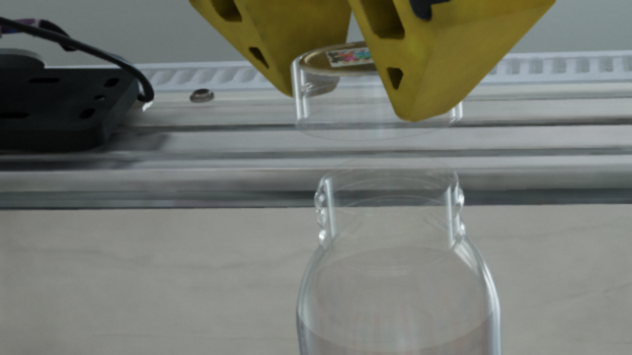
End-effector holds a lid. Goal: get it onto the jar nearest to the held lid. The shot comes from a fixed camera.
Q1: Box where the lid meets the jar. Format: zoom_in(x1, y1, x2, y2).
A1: zoom_in(190, 20, 470, 300)
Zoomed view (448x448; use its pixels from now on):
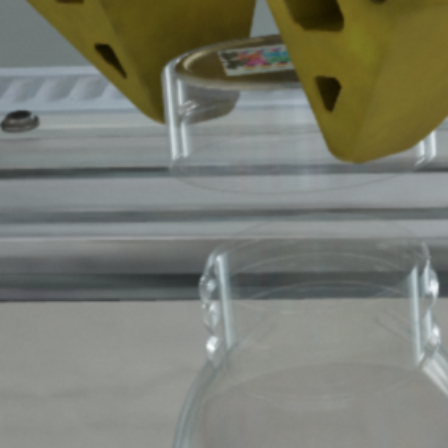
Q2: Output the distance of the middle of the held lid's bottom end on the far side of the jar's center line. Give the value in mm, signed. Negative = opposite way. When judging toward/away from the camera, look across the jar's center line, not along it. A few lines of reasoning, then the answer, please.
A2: Leading end at (302, 158), jar at (315, 259)
Gap along the axis ≈ 15.5 mm
Pushed straight on, it lands at (310, 254)
Its miss has a component of 5.6 px to the far side
Scale that way ≈ 2.97 px/mm
Offset = 5.6 / 2.97 = 1.9 mm
Answer: 1.9
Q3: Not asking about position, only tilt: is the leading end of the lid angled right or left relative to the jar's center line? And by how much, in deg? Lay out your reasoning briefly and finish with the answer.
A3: Leading end at (302, 158)
10 mm back along its center line: (297, 90)
If it were straight, that would be at (297, 93)
The difference has a component of 0.5 px right
At about 7.01 px/mm, that's 0.5 / 7.01 = 0.1 mm
Its tail end leans asin(0.1 / 10) = 1° that way, so its leading end points left
Answer: 1° left
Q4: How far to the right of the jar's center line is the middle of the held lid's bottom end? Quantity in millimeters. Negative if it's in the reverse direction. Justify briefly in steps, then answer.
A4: Leading end at (302, 158), jar at (315, 259)
Gap along the axis ≈ 15.5 mm
Pushed straight on, it lands at (310, 254)
Its miss has a component of 4.9 px left
Scale that way ≈ 6.78 px/mm
Offset = 4.9 / 6.78 = 0.7 mm
Answer: -0.7
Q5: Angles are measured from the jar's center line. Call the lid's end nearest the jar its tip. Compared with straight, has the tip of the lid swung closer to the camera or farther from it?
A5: closer
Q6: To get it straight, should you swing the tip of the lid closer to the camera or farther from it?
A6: farther
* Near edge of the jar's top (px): (320, 312)
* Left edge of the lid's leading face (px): (169, 168)
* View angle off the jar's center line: 64°
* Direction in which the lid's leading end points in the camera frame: [0.09, 0.95, 0.29]
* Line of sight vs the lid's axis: 76°
